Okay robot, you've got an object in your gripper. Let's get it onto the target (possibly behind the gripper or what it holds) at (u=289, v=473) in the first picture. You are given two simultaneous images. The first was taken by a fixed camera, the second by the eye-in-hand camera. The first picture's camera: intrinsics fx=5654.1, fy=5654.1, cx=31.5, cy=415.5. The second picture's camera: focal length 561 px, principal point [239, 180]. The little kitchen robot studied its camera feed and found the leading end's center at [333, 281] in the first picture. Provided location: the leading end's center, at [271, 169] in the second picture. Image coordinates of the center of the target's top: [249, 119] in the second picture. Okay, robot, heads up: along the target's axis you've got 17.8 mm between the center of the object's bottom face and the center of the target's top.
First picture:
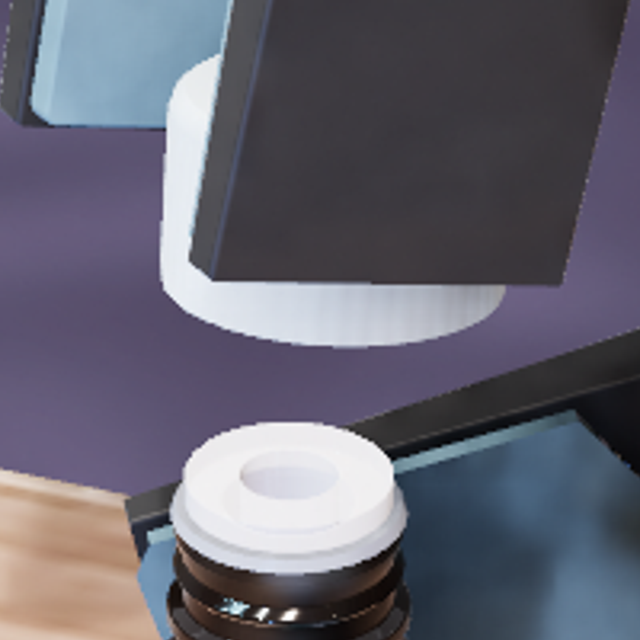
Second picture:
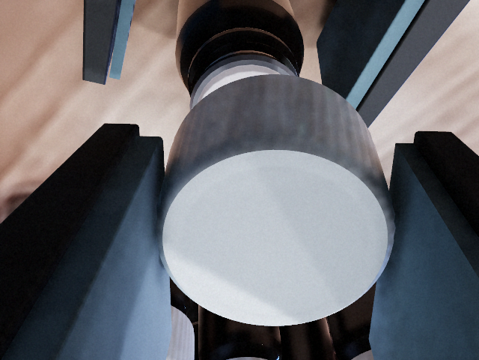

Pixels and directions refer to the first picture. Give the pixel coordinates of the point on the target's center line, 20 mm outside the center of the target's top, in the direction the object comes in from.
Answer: [289, 255]
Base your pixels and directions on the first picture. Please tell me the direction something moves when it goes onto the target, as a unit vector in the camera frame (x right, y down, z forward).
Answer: [0.02, 0.87, 0.50]
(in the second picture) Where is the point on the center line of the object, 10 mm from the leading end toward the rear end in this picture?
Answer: [273, 214]
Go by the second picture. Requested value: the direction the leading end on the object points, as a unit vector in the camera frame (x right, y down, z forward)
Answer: [0.03, -0.54, 0.84]
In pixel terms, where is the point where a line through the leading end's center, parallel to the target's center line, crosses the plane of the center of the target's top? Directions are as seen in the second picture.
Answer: [259, 102]
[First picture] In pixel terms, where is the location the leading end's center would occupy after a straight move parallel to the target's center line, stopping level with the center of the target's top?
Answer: [331, 475]
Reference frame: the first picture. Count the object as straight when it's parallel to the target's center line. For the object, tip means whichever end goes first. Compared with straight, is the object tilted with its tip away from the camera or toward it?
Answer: It's tilted with its tip toward the camera.
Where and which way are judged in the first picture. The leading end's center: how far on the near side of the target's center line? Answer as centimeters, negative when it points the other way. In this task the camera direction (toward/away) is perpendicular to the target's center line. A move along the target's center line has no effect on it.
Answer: +0.02
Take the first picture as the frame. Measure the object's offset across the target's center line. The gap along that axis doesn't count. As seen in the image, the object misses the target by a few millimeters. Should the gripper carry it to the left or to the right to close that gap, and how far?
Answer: To the left, 3.4 mm
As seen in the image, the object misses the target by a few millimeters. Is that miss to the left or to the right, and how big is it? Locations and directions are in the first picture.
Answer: To the right, 3.4 mm
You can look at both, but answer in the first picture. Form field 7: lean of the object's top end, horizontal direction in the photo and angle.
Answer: Right, 1.9°
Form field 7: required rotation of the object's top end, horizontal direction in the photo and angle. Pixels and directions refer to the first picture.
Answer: Left, 1.9°
